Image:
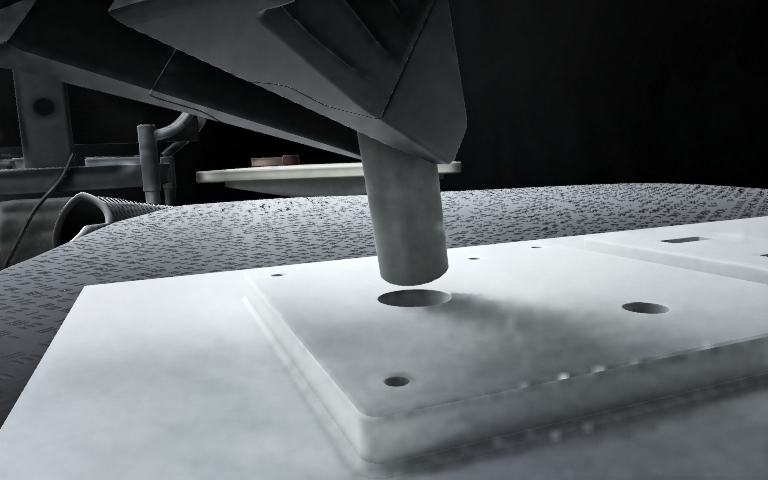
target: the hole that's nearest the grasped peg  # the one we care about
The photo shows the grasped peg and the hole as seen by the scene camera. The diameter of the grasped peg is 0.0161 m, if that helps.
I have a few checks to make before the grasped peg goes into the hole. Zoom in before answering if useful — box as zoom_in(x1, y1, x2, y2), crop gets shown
zoom_in(290, 110, 570, 390)
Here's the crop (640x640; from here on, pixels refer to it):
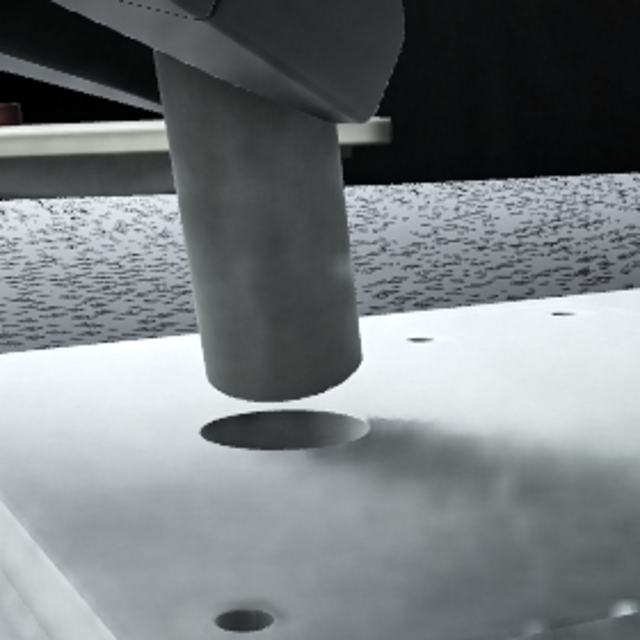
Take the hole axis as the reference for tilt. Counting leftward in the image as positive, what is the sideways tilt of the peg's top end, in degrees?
5°
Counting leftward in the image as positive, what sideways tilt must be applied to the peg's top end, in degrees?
-5°
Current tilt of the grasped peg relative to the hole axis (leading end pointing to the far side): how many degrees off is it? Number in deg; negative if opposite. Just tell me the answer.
+15
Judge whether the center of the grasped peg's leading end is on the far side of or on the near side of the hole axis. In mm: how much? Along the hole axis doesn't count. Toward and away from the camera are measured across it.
far side, 1 mm
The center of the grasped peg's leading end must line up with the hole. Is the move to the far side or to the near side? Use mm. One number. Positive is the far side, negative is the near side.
-1
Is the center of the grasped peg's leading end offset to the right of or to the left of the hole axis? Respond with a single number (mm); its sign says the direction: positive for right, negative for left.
0
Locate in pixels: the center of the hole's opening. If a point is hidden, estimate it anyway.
x=284, y=427
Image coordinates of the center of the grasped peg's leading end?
x=284, y=367
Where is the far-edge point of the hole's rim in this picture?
x=284, y=408
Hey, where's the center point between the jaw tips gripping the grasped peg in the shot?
x=276, y=87
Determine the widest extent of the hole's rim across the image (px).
168 px
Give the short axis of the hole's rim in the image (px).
40 px
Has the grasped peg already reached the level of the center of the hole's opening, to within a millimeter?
no
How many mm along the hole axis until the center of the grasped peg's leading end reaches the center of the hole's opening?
6 mm
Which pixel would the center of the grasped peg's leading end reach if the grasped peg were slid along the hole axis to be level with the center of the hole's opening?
x=286, y=426
